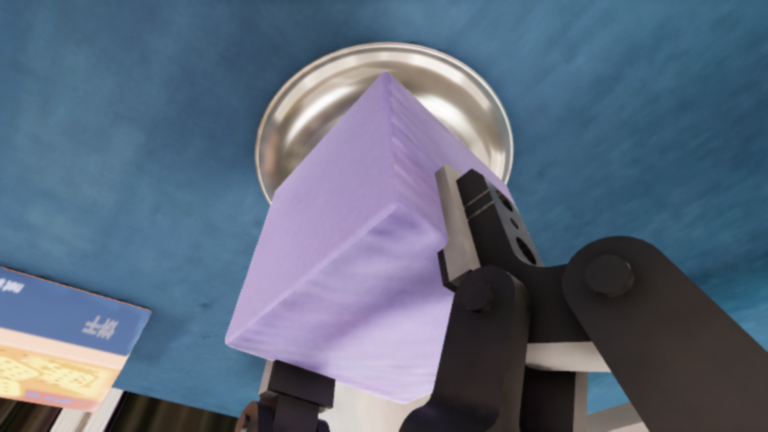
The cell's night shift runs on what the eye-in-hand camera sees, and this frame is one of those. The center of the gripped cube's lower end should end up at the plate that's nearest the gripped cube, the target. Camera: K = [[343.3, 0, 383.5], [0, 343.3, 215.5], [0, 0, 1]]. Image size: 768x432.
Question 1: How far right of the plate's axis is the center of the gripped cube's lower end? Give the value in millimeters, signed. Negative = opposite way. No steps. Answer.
2.3
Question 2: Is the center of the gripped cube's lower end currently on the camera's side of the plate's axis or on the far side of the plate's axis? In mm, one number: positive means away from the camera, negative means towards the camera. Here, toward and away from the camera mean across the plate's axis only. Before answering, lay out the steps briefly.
Leading end at (390, 187), plate at (386, 192)
Gap along the axis ≈ 24.8 mm
Pushed straight on, it lands at (388, 156)
Its miss has a component of 35.4 px towards the camera
Scale that way ≈ 1.62 px/mm
Offset = 35.4 / 1.62 = 21.9 mm
=> -21.9
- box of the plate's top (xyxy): [282, 91, 490, 260]
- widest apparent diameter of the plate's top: 209 px
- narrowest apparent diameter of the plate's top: 168 px
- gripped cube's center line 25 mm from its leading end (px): (393, 227)
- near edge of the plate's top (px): (377, 90)
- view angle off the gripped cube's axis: 37°
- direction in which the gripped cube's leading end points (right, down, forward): [-0.03, -0.67, 0.74]
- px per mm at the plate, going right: 1.9
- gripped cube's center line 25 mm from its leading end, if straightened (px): (394, 226)
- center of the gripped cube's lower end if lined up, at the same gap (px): (389, 224)
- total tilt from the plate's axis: 1°
